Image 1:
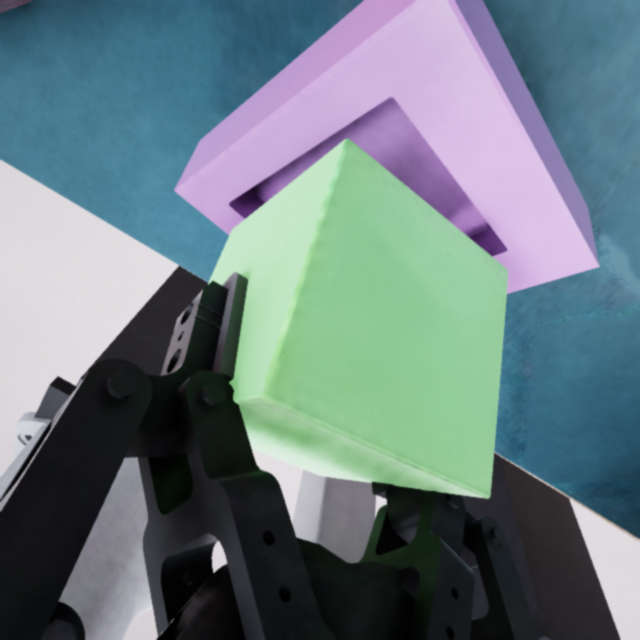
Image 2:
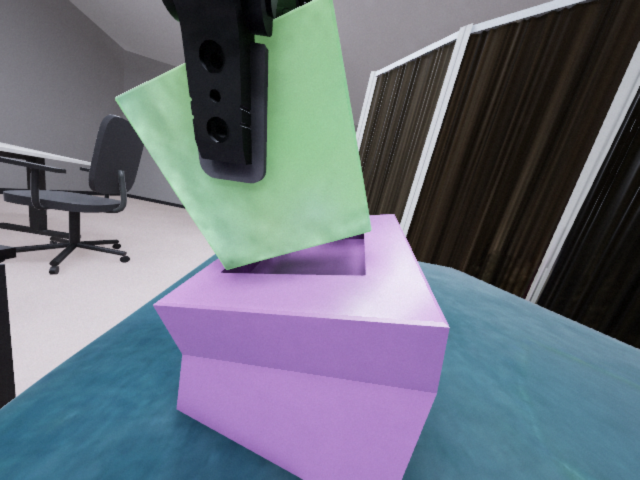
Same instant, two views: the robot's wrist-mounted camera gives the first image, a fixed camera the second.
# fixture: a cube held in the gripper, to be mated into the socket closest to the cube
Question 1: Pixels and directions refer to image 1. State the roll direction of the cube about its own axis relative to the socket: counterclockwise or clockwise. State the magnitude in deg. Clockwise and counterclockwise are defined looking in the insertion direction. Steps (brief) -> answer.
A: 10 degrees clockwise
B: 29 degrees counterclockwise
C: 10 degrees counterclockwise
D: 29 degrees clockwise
Across its leading end, its midline runs from (279, 189) to (427, 295)
Matched to the socket, that would run from (290, 182) to (414, 298)
So it's rolled about 10° counterclockwise
Answer: C
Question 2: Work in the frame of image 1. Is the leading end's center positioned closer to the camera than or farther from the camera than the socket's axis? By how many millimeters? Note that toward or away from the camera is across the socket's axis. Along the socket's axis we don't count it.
Closer, 0.1 mm
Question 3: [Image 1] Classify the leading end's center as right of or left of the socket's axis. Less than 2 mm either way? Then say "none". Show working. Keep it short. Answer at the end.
Leading end at (360, 247), socket at (365, 226)
Gap along the axis ≈ 10.1 mm
Pushed straight in, it lands at (363, 226)
Its miss has a component of 1.5 px left
Scale that way ≈ 2.84 px/mm
Offset = 1.5 / 2.84 = 0.5 mm
Answer: none
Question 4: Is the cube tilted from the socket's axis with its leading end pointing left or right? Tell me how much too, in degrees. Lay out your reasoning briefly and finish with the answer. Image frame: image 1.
Leading end at (360, 247)
50 mm back along its center line: (319, 383)
If it were straight, that would be at (337, 377)
The difference has a component of 16.4 px left
At about 3.44 px/mm, that's 16.4 / 3.44 = 4.8 mm
Its back end leans asin(4.8 / 50) = 6° that way, so its leading end points right
Answer: Right, 6 degrees
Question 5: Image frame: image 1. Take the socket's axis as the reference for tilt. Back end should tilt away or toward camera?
toward
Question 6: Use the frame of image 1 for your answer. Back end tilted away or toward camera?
away
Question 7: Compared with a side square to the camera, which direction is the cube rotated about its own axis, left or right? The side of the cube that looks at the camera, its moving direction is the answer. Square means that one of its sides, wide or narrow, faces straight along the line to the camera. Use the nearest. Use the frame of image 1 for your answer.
Right
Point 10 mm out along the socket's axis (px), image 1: (361, 247)
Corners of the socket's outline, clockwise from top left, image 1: (227, 203), (395, 92), (508, 250), (347, 307)
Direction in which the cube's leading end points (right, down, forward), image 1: [0.28, -0.87, 0.41]
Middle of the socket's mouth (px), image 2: (305, 242)
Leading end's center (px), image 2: (302, 226)
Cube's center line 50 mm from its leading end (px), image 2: (269, 136)
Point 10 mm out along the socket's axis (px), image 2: (303, 226)
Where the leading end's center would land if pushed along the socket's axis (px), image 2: (305, 241)
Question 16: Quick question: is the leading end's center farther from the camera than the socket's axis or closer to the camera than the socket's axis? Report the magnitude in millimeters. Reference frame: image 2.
Farther, 0.5 mm
